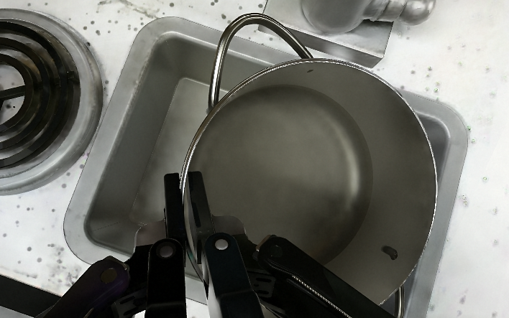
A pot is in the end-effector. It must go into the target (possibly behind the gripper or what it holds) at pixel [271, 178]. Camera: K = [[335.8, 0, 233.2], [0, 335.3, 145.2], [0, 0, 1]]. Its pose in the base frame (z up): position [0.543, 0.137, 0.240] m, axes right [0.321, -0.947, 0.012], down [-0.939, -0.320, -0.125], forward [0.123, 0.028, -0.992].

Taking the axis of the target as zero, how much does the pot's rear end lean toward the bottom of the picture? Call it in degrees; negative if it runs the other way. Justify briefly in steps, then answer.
Leading end at (276, 179)
50 mm back along its center line: (309, 193)
If it were straight, that would be at (290, 176)
The difference has a component of 17.2 px toward the bottom of the picture
At about 2.02 px/mm, that's 17.2 / 2.02 = 8.5 mm
Its rear end leans asin(8.5 / 50) = 10° that way, so its leading end points toward the top of the picture
Final answer: +10

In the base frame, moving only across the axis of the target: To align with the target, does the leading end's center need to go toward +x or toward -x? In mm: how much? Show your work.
Move to the right ≈ -0.6 mm, along [0.32, -0.95, 0.00]
Move toward the bottom of the picture ≈ -0.7 mm, along [-0.95, -0.32, 0.00]
x: -0.6 × 0.32 + -0.7 × -0.95 = 0.5 mm
Final answer: +x, 0.5 mm

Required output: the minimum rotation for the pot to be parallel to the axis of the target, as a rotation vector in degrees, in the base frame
[-14, 6, 0]

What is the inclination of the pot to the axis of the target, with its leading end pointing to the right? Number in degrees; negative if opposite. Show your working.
Leading end at (276, 179)
50 mm back along its center line: (309, 193)
If it were straight, that would be at (290, 176)
The difference has a component of 19.9 px to the right
At about 2.01 px/mm, that's 19.9 / 2.01 = 9.9 mm
Its rear end leans asin(9.9 / 50) = 11° that way, so its leading end points to the left
Final answer: -11

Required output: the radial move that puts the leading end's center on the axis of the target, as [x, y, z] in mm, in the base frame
[0.5, 0.8, 0.0]

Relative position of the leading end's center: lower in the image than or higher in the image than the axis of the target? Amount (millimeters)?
Lower, 0.7 mm

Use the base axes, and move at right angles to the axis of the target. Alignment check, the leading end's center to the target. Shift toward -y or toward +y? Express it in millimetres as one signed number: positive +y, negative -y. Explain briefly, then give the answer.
Move to the right ≈ -0.6 mm, along [0.32, -0.95, 0.00]
Move toward the bottom of the picture ≈ -0.7 mm, along [-0.95, -0.32, 0.00]
y: -0.6 × -0.95 + -0.7 × -0.32 = 0.8 mm
Final answer: +0.8

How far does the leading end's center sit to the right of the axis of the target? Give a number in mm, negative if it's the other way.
+0.6

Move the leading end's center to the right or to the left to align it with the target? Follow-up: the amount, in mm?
Left, 0.6 mm

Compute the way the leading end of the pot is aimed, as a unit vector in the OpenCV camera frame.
[-0.21, -0.05, 0.98]

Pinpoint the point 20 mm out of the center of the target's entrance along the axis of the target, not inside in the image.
(275, 178)

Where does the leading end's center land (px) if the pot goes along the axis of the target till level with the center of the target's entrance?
(272, 179)
